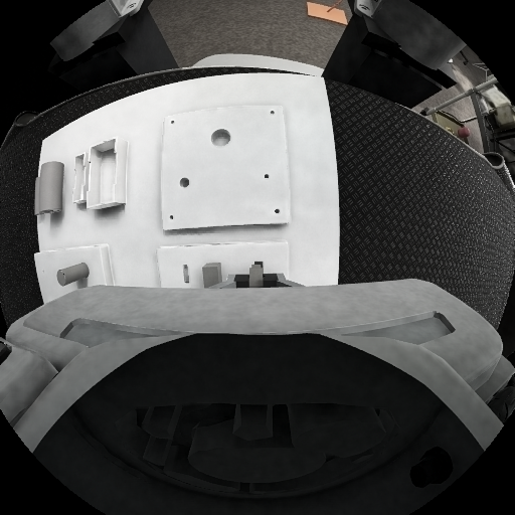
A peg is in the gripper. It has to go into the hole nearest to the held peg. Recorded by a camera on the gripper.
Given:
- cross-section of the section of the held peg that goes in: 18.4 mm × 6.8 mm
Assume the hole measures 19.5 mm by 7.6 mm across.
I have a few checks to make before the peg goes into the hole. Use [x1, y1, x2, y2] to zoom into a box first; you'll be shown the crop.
[200, 220, 310, 330]
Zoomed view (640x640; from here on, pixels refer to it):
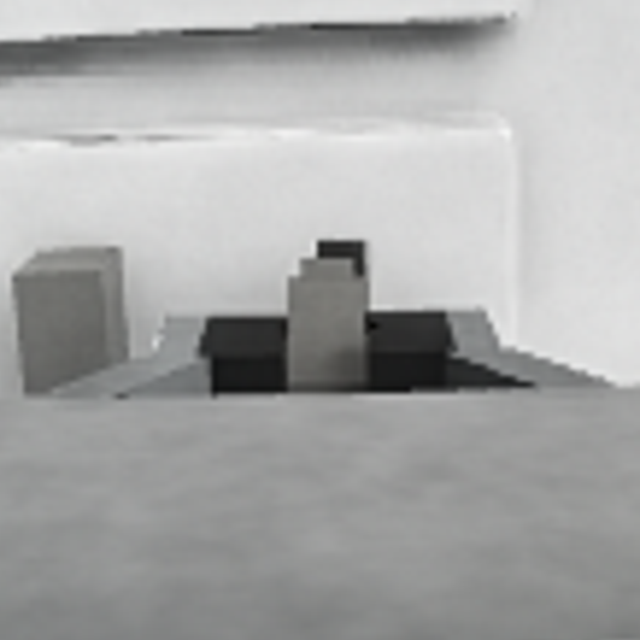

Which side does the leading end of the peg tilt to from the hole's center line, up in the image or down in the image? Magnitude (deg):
10° up

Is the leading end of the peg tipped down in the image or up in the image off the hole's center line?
up

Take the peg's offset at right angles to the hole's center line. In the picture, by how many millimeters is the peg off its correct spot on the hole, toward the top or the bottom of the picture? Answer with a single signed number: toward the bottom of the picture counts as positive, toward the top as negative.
-1.7 mm

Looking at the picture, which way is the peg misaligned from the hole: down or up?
Up

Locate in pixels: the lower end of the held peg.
(326, 322)

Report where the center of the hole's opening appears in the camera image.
(342, 305)

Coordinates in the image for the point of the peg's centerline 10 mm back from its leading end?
(327, 357)

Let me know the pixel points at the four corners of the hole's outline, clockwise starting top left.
(314, 240), (366, 238), (371, 368), (319, 370)

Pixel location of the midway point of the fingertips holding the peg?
(328, 367)

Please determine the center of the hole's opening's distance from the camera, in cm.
17.5 cm

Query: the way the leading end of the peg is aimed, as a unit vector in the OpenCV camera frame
[-0.01, -0.35, 0.94]

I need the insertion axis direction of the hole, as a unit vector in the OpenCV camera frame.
[-0.02, -0.18, 0.98]

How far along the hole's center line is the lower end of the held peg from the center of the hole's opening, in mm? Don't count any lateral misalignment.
Hard to tell when looking along the axis: roughly 5 to 23 mm. A look from the side would settle it.

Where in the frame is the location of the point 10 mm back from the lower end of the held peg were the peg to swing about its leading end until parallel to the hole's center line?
(327, 343)

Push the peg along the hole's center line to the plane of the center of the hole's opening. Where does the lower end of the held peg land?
(325, 294)

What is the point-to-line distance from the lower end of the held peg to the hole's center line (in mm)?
3.0
